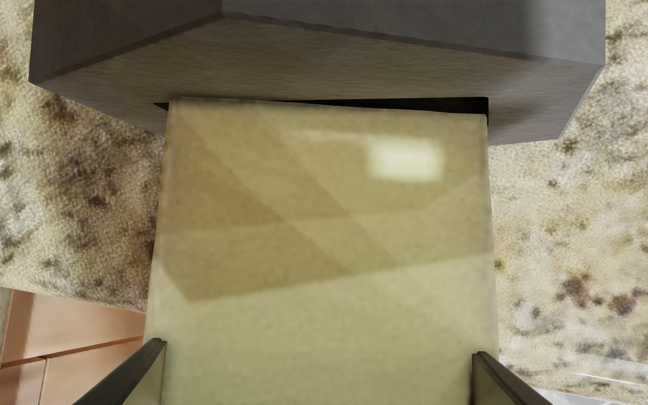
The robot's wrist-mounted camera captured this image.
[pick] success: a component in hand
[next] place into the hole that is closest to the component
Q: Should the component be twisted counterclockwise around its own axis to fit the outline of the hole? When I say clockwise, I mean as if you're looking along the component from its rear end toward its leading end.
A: Yes

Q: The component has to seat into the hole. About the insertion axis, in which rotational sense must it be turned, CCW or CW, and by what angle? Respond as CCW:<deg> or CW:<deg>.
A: CCW:17

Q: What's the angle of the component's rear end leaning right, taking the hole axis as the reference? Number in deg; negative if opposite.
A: 0

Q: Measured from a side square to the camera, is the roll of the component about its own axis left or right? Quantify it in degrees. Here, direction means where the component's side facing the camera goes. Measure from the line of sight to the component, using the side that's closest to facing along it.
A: Right, 3°

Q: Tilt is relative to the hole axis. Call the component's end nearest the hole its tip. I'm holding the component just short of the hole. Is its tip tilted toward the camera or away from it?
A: Away from the camera.

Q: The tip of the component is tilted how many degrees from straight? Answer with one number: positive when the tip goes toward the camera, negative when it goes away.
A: -13°

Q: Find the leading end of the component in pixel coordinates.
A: (326, 126)

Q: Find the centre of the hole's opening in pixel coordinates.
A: (325, 115)

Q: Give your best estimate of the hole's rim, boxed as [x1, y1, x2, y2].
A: [150, 96, 489, 129]

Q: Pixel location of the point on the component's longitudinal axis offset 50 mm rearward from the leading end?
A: (318, 350)

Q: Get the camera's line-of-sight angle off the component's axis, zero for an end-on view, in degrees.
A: 65°

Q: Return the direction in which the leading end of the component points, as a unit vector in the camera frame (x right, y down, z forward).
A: [0.03, -0.95, 0.31]

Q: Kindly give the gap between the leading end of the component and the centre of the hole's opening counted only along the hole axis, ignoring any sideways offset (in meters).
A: 0.0028 m

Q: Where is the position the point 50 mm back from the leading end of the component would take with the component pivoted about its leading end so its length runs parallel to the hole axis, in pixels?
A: (317, 349)

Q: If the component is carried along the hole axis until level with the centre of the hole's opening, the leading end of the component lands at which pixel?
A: (327, 114)

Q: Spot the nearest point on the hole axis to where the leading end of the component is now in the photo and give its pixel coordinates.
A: (325, 127)
